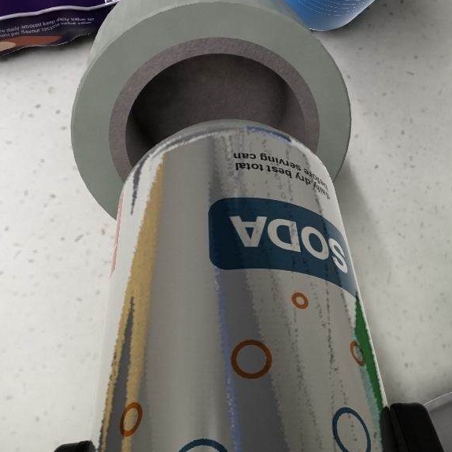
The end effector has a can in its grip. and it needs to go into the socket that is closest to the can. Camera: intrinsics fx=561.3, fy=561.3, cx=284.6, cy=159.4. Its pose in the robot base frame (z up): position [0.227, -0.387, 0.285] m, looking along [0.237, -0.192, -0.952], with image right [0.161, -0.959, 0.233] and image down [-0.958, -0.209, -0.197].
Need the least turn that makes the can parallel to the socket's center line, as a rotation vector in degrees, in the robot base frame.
[-2, 16, 1]
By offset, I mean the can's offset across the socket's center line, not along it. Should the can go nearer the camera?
No
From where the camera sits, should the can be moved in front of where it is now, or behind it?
behind
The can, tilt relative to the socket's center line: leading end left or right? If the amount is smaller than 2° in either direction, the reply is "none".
right
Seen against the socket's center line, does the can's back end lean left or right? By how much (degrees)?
6° left
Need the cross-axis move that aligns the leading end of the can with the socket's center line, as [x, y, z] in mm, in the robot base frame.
[-2.6, -1.0, -2.3]
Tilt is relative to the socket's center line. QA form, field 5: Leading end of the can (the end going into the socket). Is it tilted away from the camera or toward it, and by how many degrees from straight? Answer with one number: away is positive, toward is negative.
-15°
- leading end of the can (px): (227, 180)
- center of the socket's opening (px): (218, 139)
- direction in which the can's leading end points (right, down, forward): [-0.12, -0.69, 0.71]
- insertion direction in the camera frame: [-0.19, -0.47, 0.86]
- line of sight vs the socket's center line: 27°
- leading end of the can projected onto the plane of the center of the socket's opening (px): (217, 130)
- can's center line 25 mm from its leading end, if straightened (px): (238, 232)
